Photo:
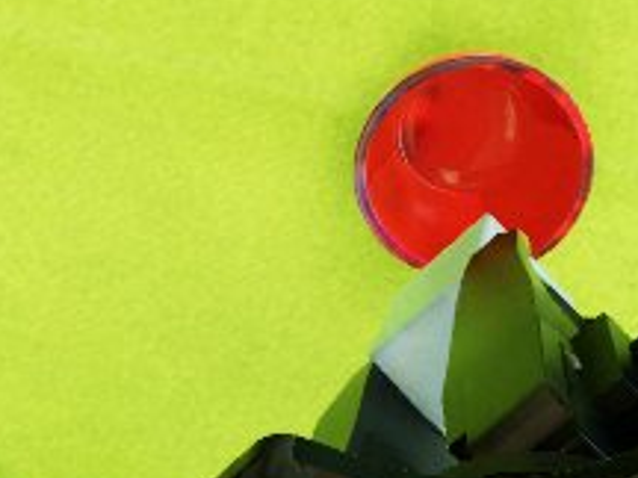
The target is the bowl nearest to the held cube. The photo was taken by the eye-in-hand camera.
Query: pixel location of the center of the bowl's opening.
(476, 172)
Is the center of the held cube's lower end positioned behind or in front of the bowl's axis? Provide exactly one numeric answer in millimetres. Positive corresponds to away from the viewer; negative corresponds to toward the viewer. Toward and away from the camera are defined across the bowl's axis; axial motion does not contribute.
+17
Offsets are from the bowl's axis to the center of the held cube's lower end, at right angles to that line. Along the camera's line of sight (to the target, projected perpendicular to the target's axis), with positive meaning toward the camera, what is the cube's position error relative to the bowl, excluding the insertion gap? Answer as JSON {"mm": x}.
{"mm": -17}
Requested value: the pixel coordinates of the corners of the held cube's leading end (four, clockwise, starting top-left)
(392, 294), (488, 209), (576, 301), (478, 383)
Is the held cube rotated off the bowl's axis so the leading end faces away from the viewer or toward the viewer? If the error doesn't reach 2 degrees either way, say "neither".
away
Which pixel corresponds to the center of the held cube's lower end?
(483, 297)
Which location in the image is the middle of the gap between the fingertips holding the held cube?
(464, 342)
